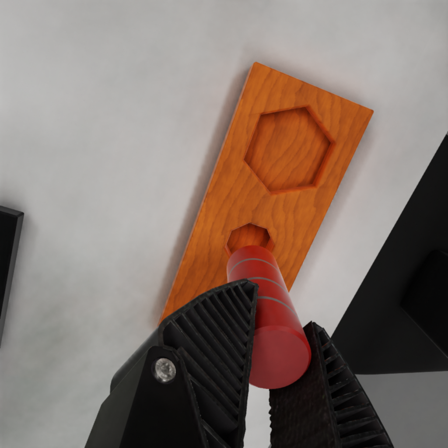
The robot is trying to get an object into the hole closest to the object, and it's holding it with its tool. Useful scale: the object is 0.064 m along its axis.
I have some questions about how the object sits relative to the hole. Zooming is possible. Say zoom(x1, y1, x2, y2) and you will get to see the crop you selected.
zoom(120, 160, 330, 370)
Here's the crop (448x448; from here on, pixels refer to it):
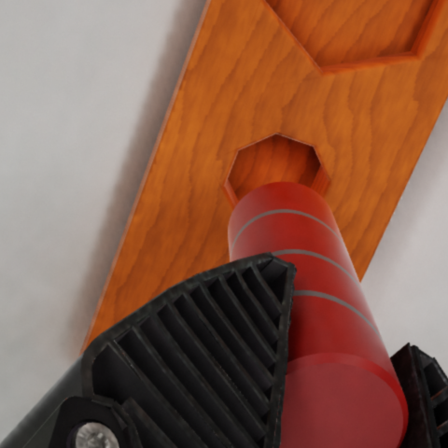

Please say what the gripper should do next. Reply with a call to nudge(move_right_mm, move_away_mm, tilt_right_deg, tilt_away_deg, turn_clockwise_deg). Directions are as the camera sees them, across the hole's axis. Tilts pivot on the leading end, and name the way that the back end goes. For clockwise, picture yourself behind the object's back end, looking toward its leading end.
nudge(2.0, 2.0, 1, -1, 0)
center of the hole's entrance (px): (277, 185)
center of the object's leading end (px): (280, 229)
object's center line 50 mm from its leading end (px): (313, 367)
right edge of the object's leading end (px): (333, 215)
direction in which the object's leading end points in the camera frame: [-0.03, -0.33, 0.94]
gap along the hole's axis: 30.6 mm
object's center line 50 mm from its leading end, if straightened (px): (315, 360)
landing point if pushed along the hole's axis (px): (268, 180)
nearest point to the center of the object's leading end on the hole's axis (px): (291, 234)
